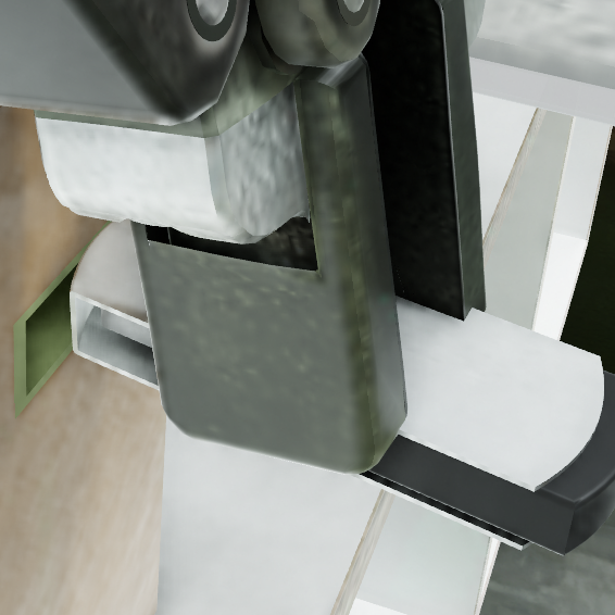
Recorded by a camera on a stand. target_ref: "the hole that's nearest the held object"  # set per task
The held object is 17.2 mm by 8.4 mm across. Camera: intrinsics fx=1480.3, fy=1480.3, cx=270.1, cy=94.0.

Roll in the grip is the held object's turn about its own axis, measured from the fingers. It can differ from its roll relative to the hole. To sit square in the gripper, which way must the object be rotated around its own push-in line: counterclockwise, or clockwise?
It must be rotated clockwise, by 8 degrees.
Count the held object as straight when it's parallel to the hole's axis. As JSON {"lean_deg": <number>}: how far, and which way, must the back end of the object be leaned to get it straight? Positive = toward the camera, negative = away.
{"lean_deg": -4}
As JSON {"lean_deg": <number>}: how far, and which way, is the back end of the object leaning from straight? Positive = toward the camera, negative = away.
{"lean_deg": 4}
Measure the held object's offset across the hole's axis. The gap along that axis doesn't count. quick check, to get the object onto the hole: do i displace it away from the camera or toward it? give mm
away from the camera, 5 mm
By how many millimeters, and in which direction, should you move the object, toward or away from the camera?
5 mm away from the camera
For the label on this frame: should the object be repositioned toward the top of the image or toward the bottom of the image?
Bottom
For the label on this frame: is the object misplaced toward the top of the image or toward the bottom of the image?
Top
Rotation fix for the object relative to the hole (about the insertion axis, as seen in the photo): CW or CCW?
CW
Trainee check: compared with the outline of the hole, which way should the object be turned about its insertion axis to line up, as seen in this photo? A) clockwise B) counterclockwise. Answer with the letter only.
A
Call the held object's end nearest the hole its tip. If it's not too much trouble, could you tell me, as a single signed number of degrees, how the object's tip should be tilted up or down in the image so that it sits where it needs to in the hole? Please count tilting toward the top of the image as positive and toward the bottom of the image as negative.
-5°
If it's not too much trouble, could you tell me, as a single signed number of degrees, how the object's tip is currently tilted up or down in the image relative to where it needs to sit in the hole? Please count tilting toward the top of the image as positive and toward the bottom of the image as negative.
+5°
